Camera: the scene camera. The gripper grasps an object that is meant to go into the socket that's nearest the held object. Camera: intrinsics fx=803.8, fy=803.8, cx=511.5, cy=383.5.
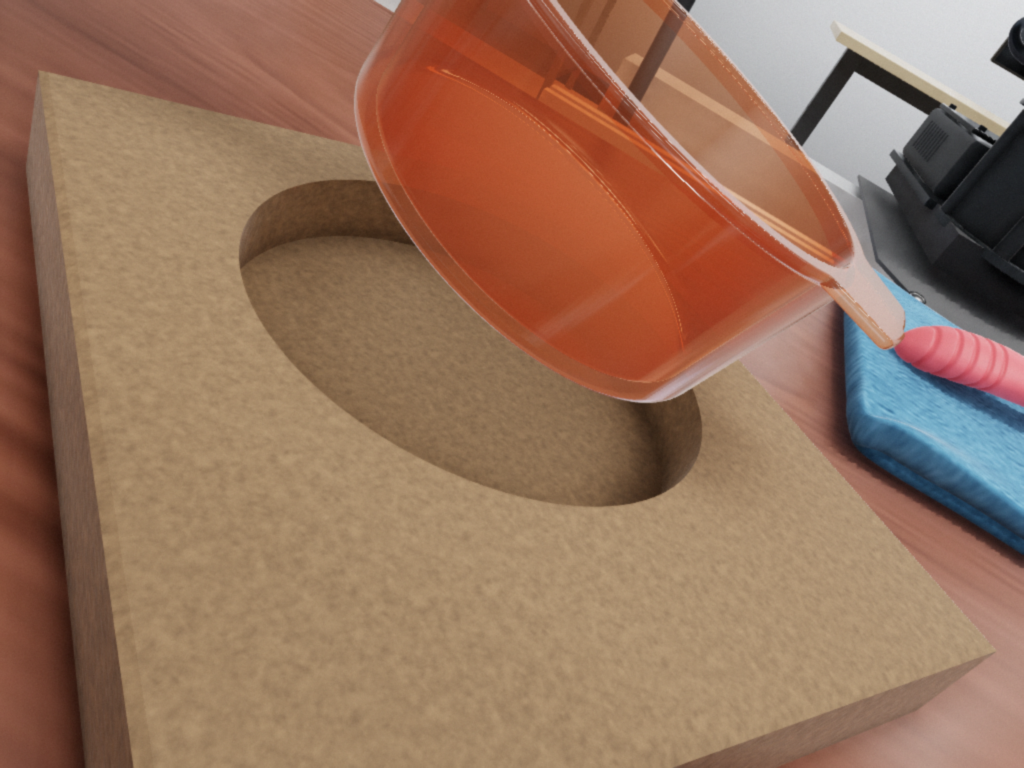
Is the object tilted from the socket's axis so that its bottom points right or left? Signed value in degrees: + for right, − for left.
-15.5

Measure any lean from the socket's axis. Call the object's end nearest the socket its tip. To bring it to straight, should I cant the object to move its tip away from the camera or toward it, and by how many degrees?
Tip toward the camera, 3.2°

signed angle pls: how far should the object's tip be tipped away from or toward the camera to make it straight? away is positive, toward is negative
-3.2°

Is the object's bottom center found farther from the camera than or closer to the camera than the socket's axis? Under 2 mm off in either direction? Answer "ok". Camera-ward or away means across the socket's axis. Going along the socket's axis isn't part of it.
Farther

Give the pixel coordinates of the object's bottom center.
(537, 224)

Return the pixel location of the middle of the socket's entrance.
(490, 317)

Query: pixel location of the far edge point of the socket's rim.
(534, 235)

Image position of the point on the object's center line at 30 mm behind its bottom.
(655, 106)

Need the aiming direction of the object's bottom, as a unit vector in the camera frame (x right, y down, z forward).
[-0.64, 0.55, 0.54]

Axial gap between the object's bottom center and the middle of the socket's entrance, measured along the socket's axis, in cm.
1.31 cm

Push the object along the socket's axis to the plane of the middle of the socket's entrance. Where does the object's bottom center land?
(507, 281)

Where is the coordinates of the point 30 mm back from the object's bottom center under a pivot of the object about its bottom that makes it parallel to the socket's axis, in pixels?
(618, 74)
